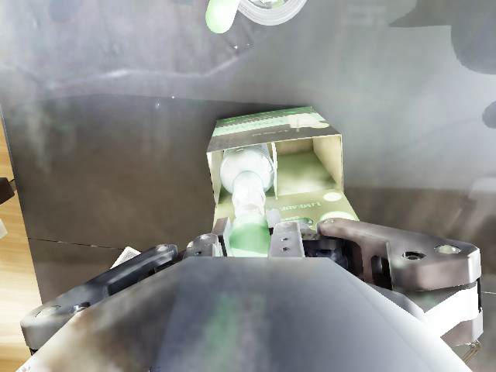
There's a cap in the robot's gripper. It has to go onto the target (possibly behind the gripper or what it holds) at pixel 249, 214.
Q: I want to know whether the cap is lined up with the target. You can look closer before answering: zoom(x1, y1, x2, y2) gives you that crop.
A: zoom(190, 190, 290, 290)
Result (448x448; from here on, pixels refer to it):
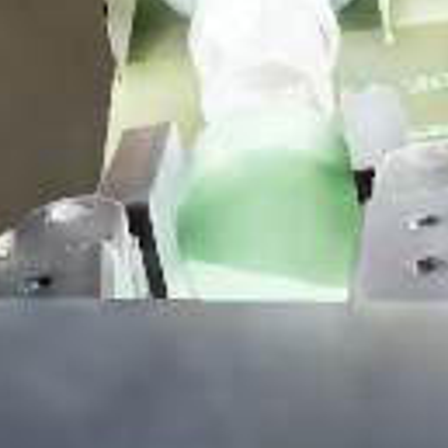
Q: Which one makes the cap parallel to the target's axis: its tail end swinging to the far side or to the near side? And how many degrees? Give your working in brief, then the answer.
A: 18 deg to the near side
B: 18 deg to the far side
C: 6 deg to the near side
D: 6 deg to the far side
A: If it were straight, the cap would be seen about 37° from end-on
It's seen about 19° from end-on
Its tail end leans 37 - 19 = 18° to the near side, so its leading end points to the far side
Answer: B
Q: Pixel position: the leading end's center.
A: x=271, y=184
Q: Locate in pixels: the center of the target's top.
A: x=267, y=109
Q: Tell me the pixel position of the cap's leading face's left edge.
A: x=183, y=189
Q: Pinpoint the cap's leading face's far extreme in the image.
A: x=275, y=268
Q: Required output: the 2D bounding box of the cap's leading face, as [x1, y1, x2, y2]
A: [183, 100, 358, 267]
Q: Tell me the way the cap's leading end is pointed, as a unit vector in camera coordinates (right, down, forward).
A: [0.00, -0.17, 0.99]
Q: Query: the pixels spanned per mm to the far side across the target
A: 5.4
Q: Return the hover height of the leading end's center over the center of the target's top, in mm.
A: 19.1 mm
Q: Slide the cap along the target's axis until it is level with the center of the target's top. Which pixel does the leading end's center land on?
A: x=267, y=110
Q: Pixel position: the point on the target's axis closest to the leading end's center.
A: x=272, y=184
